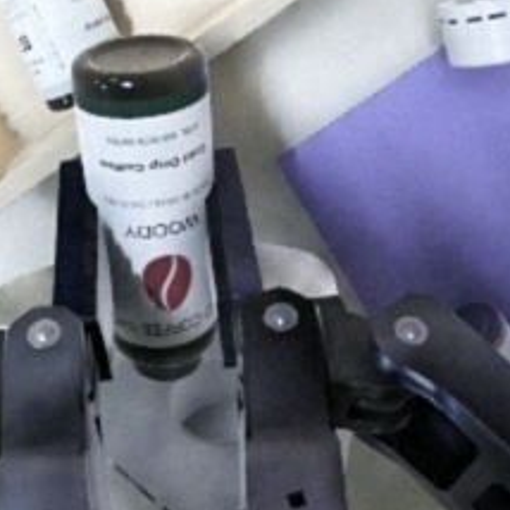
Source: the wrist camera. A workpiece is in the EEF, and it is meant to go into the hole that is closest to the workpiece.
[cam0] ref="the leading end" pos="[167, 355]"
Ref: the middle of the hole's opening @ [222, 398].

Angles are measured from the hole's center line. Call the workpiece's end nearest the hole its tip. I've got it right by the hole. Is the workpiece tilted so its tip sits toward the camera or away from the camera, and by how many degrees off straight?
Tip toward the camera, 3°
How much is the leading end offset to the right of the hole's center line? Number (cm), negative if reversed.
-1.16
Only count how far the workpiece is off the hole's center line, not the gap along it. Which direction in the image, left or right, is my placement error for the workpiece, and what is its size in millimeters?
Left, 11.6 mm
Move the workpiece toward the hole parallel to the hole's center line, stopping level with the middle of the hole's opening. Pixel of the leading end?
[171, 392]
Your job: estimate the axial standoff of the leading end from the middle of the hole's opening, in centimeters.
1.32
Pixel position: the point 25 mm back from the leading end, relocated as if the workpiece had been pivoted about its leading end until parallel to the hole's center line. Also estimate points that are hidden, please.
[156, 271]
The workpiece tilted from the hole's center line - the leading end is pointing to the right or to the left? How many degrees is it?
1° left
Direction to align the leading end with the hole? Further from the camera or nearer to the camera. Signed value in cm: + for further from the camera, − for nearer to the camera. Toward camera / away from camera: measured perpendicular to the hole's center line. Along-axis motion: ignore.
-0.33
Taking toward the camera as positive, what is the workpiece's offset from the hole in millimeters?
-3.3 mm
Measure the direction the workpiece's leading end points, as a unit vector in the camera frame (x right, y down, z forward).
[0.09, 0.90, 0.43]
